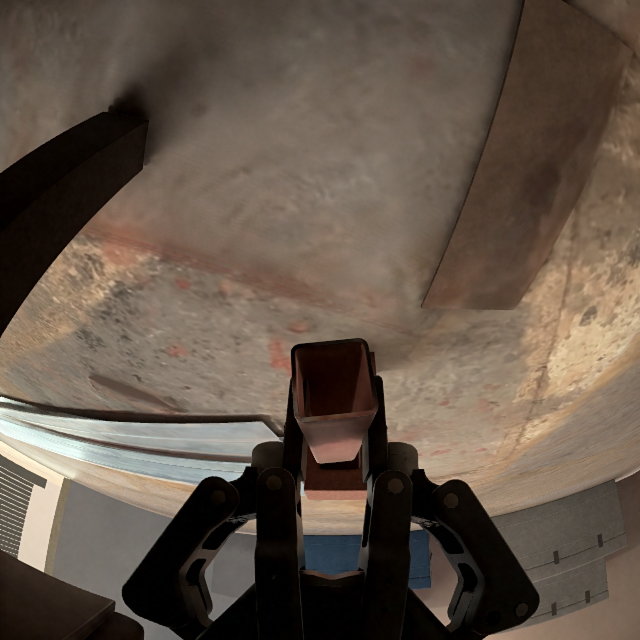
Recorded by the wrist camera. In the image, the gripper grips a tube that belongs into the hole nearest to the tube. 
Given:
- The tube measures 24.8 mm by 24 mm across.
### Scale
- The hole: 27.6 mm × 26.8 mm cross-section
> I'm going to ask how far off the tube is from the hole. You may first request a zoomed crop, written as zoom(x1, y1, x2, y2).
zoom(260, 340, 420, 500)
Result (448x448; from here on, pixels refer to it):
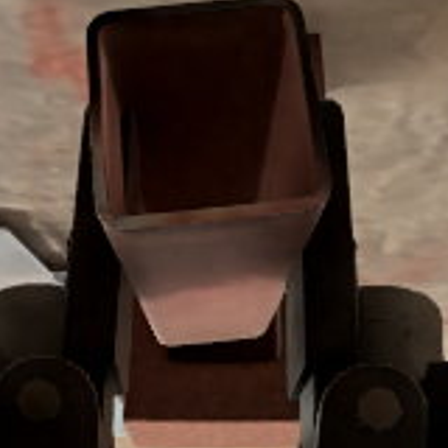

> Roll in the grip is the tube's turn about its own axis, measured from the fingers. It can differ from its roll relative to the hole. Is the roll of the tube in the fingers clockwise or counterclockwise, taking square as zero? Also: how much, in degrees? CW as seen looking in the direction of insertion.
Counterclockwise, 7 degrees

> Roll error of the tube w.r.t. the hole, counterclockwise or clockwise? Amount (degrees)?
Counterclockwise, 6 degrees

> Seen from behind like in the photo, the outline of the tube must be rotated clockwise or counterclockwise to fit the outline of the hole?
clockwise

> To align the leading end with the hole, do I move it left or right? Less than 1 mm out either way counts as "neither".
Right

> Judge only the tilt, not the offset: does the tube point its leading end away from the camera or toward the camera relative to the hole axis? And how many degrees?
Away, 10 degrees
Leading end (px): (207, 286)
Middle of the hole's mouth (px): (222, 306)
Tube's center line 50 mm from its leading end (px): (206, 233)
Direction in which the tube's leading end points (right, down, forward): [0.04, 0.53, 0.85]
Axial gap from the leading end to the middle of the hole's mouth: 14.1 mm
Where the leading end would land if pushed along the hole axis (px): (208, 306)
